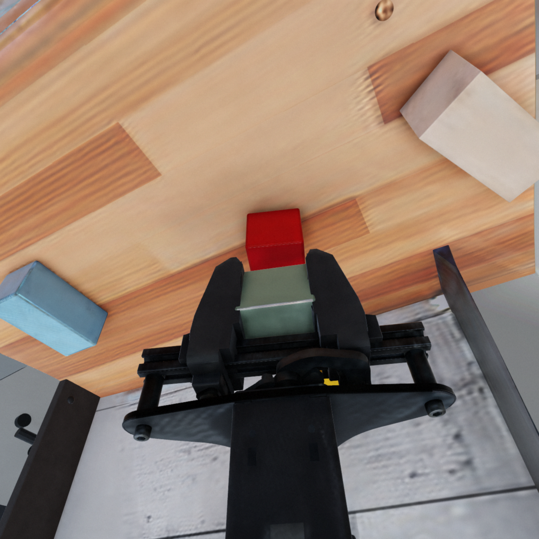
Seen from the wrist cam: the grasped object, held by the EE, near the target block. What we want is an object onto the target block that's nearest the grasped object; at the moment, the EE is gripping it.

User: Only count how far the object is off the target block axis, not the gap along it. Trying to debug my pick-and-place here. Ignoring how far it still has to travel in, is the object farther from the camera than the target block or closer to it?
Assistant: Closer
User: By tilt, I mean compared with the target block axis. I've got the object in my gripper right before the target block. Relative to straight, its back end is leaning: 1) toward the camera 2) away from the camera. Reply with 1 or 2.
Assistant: 1
